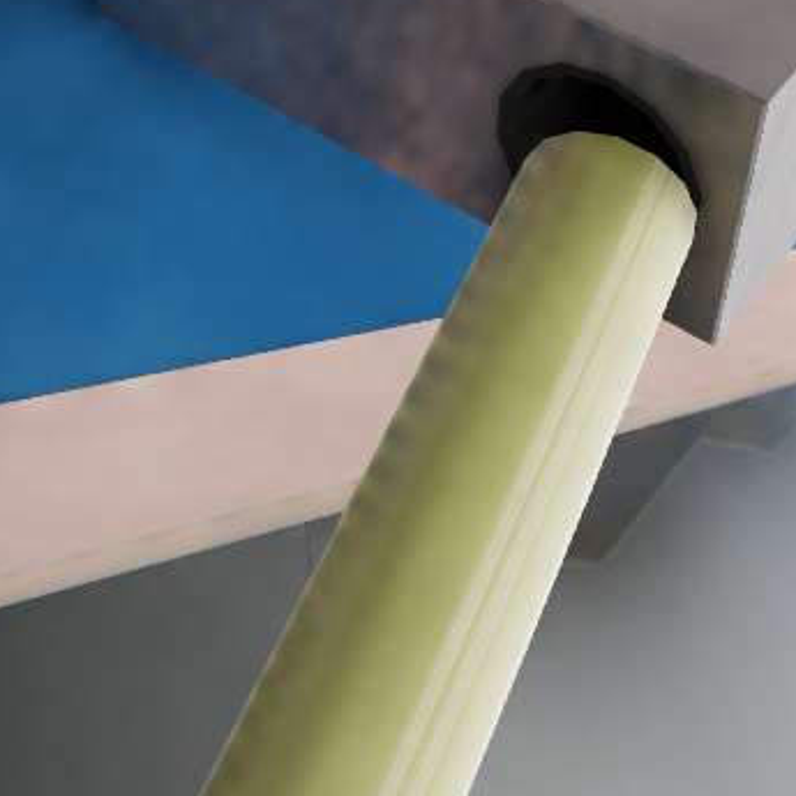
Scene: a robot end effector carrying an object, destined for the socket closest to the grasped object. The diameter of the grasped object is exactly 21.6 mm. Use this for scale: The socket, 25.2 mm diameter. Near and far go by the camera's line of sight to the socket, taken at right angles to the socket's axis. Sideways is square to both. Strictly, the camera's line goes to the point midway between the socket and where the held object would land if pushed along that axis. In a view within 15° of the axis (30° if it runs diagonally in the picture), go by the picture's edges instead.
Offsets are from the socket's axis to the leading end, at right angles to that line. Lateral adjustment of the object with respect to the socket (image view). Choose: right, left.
Left

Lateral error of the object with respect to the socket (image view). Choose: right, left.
Right

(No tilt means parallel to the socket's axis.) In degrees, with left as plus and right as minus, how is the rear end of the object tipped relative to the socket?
-13°
